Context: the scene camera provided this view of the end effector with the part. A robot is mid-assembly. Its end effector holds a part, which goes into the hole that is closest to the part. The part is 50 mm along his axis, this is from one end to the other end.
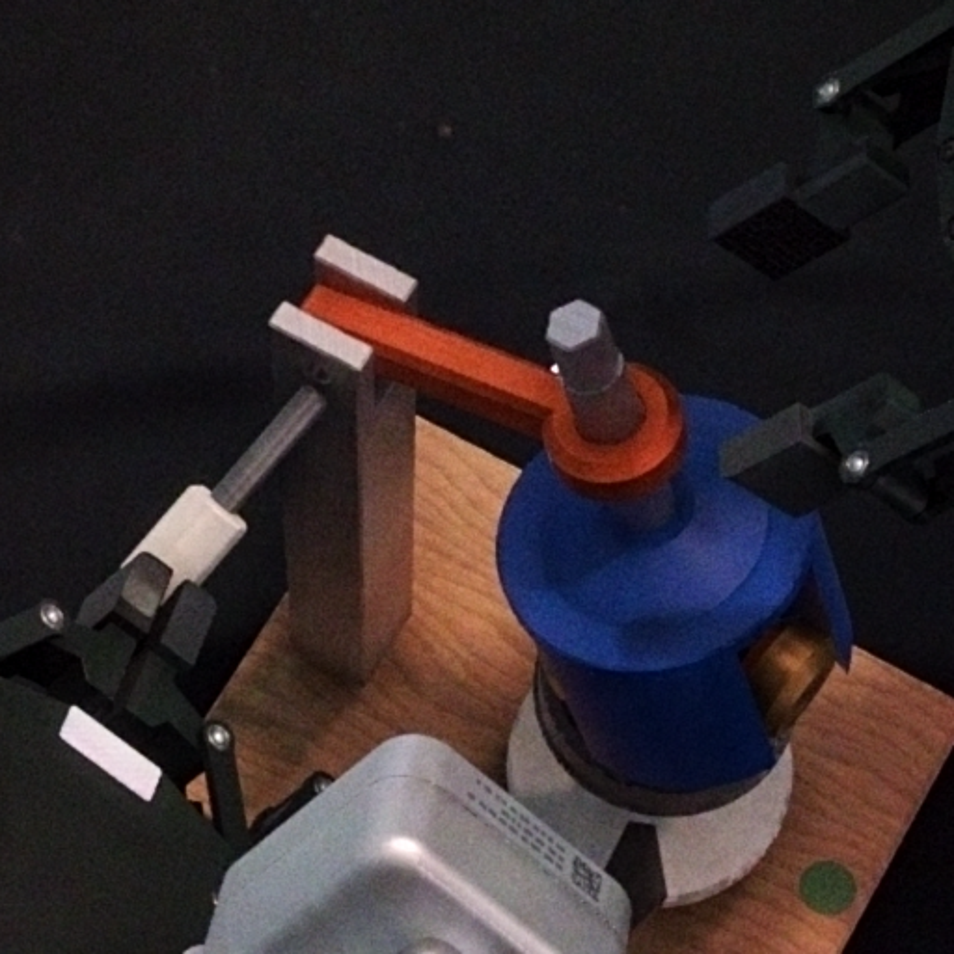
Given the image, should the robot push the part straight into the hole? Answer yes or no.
No. Swing the part's back end 7° right and 26° towards the camera, pivoting on its leading end. Shift the part 3 mm left and 1 mm towards the camera. Then push it straight in.
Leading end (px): [317, 393]
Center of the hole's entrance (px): [313, 370]
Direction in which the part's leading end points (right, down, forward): [0.66, -0.75, -0.07]
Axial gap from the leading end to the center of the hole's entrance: 3 mm
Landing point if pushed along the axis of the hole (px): [326, 381]
